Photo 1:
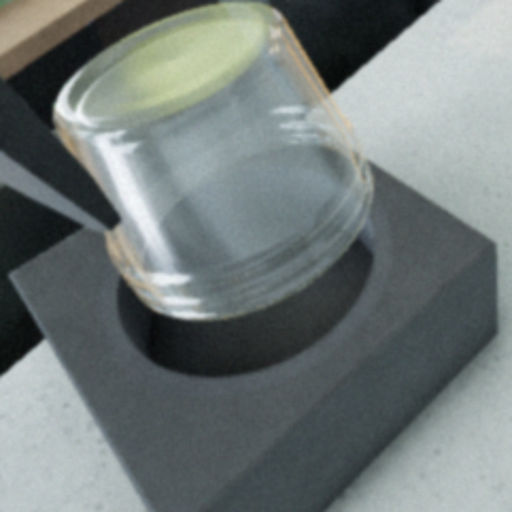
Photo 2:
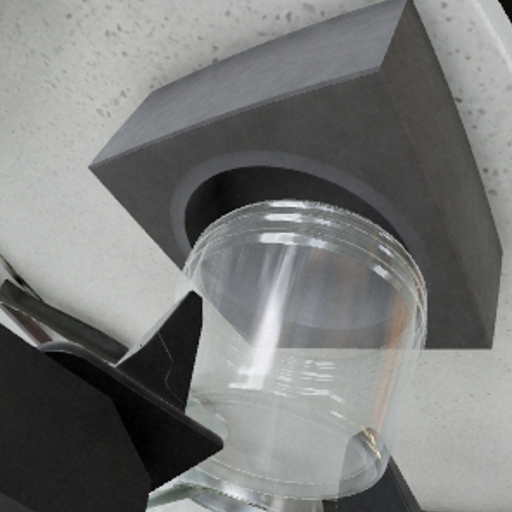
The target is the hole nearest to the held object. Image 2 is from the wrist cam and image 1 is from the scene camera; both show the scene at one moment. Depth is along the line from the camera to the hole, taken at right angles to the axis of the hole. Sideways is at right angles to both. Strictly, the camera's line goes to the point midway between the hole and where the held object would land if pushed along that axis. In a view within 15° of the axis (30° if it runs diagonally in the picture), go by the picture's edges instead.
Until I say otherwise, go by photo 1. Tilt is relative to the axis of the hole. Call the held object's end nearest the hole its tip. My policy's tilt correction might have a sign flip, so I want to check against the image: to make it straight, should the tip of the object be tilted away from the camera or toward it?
The tip should be tilted away from the camera.
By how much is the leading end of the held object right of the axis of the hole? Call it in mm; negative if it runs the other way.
6.4
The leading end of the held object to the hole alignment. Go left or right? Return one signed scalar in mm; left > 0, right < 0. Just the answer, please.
6.4
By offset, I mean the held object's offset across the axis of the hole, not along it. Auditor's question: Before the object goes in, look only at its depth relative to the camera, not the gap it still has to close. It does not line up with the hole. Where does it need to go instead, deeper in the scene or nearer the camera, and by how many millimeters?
Nearer the camera, 6.2 mm
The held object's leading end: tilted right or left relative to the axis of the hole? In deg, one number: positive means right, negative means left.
6
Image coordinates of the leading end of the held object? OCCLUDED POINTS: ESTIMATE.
(254, 219)
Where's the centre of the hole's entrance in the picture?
(247, 256)
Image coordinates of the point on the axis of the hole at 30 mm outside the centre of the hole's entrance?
(221, 192)
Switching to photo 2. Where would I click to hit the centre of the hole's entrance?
(294, 260)
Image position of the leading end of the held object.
(306, 292)
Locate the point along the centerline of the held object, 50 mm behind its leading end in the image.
(275, 416)
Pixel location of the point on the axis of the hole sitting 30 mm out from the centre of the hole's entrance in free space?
(265, 329)
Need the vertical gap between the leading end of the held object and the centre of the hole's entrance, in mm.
8.4 mm
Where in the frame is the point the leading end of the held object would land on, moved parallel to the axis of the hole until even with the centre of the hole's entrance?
(313, 274)
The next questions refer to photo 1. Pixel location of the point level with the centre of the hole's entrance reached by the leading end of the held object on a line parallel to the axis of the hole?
(260, 236)
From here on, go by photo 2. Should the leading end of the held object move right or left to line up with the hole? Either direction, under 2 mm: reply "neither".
left
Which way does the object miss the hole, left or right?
right
